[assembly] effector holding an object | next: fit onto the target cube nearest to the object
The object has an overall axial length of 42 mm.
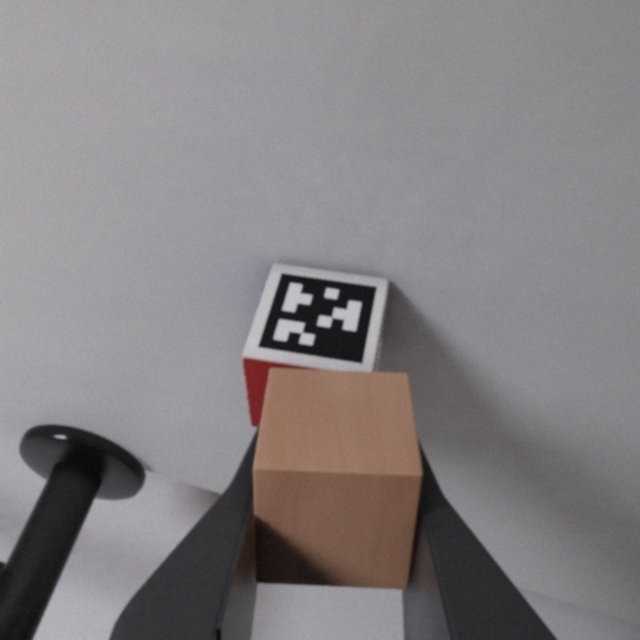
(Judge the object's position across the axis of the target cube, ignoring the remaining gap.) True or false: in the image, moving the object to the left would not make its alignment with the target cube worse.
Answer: True
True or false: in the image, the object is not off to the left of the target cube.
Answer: True
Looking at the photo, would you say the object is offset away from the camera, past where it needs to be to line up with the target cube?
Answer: No
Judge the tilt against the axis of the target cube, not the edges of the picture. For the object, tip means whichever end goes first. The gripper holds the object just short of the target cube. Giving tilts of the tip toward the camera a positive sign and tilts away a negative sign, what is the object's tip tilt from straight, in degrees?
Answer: -21°
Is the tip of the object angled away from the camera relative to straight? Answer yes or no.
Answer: yes
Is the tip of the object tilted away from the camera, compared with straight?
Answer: Yes
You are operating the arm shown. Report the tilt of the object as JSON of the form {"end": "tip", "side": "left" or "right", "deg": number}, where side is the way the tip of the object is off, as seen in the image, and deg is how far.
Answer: {"end": "tip", "side": "left", "deg": 6}
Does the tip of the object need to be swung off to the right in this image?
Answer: Yes.
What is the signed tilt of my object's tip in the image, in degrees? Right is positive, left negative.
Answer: -6°
